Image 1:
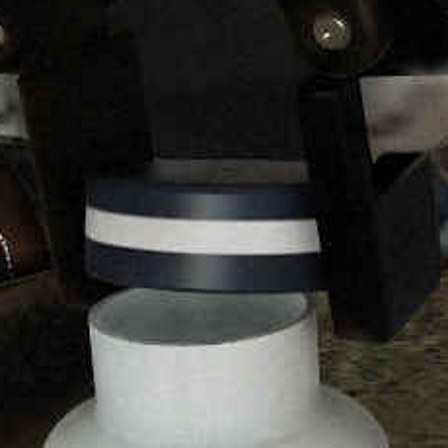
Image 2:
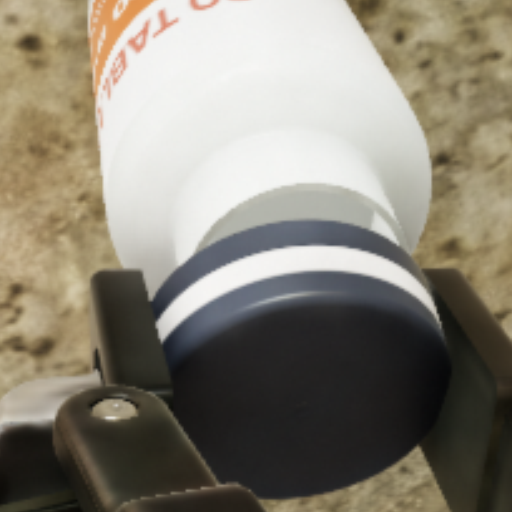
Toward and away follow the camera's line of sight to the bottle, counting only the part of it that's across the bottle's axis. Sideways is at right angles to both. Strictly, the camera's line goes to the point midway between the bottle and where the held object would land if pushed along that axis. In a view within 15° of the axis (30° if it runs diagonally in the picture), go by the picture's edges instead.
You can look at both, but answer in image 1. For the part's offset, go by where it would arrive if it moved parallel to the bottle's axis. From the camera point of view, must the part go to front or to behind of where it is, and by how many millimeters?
To front, 3 mm
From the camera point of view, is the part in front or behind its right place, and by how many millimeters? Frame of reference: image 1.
Behind, 3 mm
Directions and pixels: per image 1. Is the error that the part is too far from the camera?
Yes
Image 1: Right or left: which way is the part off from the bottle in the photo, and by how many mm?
Right, 4 mm
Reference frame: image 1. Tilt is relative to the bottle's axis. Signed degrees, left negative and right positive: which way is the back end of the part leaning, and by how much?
+5°
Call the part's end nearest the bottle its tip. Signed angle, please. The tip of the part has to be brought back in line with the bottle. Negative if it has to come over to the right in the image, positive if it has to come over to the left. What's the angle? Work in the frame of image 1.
-5°
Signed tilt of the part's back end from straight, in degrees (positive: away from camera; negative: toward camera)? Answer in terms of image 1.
+8°
